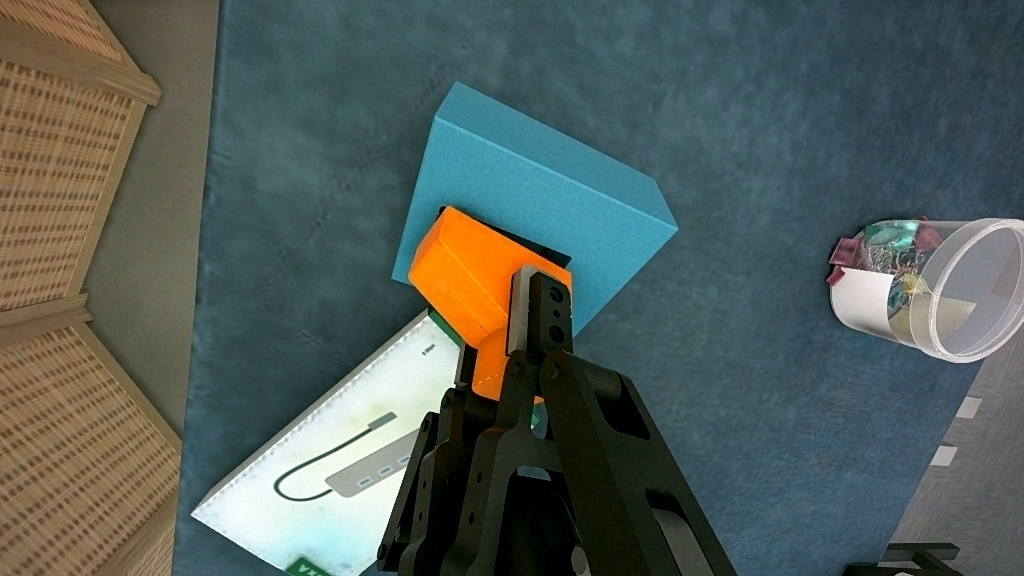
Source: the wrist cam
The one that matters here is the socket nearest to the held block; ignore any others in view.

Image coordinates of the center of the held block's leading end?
[496, 260]

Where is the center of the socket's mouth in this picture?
[496, 257]

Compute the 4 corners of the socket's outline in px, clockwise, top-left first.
[440, 204], [572, 257], [541, 299], [422, 257]

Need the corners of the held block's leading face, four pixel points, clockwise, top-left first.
[447, 203], [572, 273], [531, 301], [417, 246]

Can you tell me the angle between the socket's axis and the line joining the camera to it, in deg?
40.1

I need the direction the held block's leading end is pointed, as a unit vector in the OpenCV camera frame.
[0.10, -0.80, 0.59]

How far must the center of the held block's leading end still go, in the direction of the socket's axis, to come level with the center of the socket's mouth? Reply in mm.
10.1 mm

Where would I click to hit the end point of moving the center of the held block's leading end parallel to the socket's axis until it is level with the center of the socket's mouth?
[498, 246]

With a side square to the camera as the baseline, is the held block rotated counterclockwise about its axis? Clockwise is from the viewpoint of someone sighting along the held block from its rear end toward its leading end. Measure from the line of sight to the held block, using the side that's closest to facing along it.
no

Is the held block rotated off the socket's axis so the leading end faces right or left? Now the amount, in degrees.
1.2° right

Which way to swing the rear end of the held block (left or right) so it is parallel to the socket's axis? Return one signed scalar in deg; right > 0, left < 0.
1.2

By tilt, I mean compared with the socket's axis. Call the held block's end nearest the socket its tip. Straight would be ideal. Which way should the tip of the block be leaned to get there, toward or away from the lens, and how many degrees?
Away from the lens, 9.3°

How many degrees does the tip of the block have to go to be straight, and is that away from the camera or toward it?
9.3°, away from the camera

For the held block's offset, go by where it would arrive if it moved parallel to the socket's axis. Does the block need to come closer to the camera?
No.

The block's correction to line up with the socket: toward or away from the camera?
Away

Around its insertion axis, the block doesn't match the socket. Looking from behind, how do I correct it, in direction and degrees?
Counter-clockwise by 11.3°

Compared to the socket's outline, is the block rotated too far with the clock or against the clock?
with
